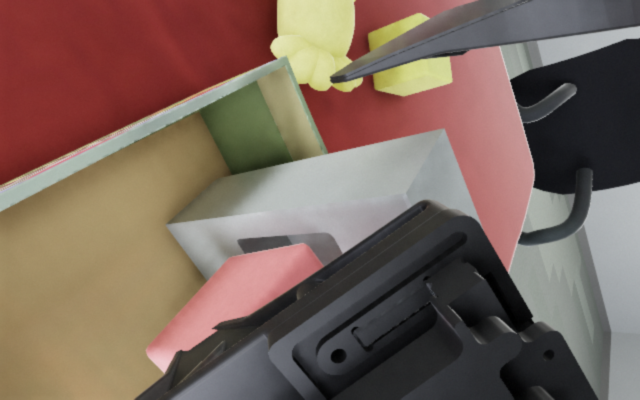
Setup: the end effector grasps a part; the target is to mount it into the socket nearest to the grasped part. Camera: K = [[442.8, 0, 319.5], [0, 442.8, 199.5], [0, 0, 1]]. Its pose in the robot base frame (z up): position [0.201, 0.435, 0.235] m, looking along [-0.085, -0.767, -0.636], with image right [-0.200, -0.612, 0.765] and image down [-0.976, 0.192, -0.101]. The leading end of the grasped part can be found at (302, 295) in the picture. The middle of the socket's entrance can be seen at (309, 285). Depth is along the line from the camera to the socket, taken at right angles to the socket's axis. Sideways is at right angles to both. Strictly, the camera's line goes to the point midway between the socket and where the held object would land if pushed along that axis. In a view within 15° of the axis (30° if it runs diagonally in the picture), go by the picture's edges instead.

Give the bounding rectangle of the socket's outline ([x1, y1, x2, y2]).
[234, 231, 388, 335]

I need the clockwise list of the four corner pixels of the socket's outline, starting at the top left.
(234, 239), (330, 231), (388, 335), (293, 325)

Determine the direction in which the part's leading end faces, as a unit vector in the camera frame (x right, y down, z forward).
[0.50, -0.60, 0.62]

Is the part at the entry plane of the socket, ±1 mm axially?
no

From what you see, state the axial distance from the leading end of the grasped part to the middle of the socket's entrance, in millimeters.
7.4 mm

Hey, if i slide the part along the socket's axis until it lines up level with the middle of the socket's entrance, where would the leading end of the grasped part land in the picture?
(310, 284)

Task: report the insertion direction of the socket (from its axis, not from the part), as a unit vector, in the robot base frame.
[0.42, -0.91, 0.00]

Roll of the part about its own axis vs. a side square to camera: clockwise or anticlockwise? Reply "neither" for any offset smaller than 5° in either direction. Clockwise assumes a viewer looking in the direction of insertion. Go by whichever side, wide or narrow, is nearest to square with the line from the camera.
clockwise

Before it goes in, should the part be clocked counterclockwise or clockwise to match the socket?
clockwise

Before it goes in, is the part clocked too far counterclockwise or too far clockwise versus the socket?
counterclockwise

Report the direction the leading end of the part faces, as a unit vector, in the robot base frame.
[0.43, -0.90, 0.05]

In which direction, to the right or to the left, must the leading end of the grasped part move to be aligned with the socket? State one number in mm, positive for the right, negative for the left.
-0.1

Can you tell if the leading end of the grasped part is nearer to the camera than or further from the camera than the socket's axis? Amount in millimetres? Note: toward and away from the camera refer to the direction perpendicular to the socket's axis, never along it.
nearer, 1.0 mm

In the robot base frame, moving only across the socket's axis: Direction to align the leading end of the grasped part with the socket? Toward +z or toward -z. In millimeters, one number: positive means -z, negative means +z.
0.8

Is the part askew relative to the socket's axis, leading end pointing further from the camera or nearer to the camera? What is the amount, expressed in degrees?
nearer, 2°

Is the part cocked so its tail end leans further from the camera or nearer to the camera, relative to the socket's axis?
further

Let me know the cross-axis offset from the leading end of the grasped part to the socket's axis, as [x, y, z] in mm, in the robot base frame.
[-0.5, -0.2, -0.8]
